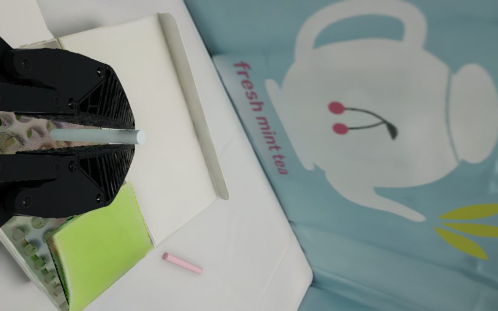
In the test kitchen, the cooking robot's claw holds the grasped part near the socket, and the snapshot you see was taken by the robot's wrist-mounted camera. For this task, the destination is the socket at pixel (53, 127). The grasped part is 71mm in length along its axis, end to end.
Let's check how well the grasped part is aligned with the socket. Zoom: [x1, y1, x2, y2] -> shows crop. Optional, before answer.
[20, 70, 120, 170]
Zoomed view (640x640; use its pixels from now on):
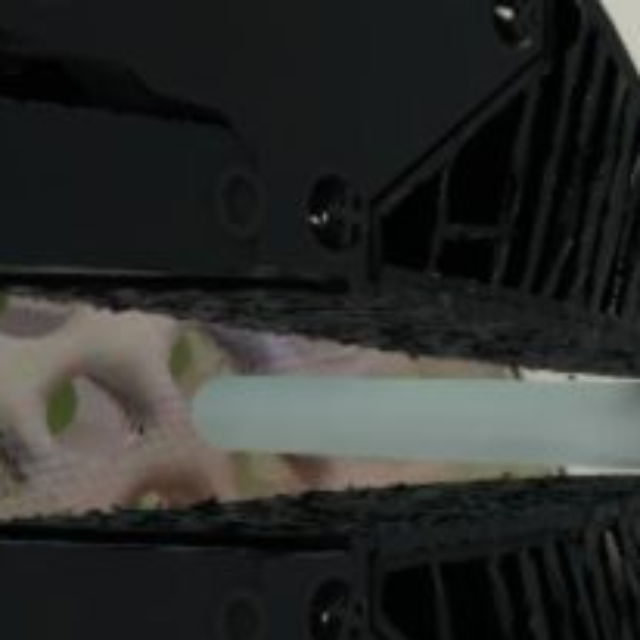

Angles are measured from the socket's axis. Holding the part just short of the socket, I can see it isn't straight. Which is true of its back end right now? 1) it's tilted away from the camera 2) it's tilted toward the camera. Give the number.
1

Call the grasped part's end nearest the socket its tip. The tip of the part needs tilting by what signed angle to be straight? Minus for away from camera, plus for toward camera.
-18°
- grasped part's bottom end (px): (222, 413)
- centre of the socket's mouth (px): (215, 365)
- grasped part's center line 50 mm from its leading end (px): (600, 425)
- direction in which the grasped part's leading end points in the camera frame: [-0.94, -0.05, 0.34]
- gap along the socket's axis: 3.7 mm
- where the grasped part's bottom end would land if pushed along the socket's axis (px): (208, 410)
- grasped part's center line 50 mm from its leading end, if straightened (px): (442, 462)
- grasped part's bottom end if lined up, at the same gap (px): (229, 368)
